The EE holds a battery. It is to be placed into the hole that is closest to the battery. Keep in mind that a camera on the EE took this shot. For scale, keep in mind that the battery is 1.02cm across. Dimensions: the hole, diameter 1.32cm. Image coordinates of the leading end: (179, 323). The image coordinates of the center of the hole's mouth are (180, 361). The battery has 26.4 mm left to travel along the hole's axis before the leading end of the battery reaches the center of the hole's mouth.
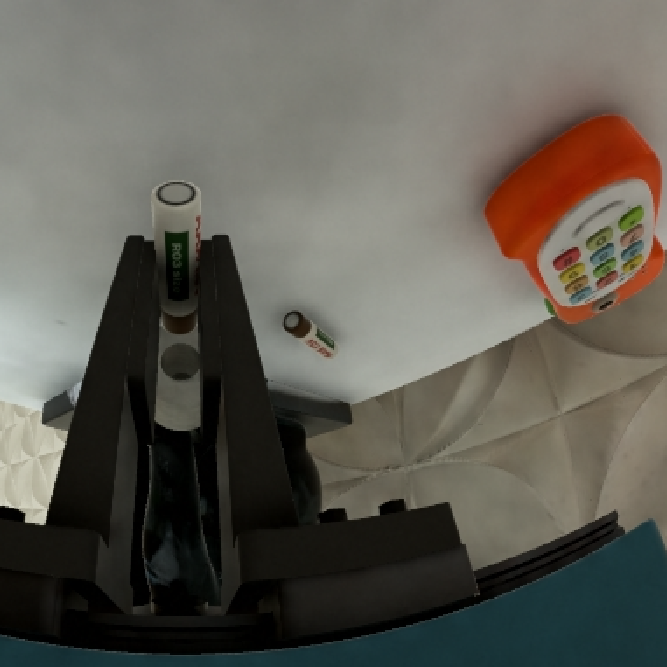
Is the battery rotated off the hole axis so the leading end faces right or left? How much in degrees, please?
0°

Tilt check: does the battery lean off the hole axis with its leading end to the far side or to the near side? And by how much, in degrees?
7° to the near side

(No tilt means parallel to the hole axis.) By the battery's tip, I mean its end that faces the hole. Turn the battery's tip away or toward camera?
away

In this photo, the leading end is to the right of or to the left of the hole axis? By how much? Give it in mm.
0.1 mm right

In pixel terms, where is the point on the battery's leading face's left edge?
(162, 323)

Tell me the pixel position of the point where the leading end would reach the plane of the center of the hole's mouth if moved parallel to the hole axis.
(180, 361)

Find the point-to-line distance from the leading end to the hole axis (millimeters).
0.2
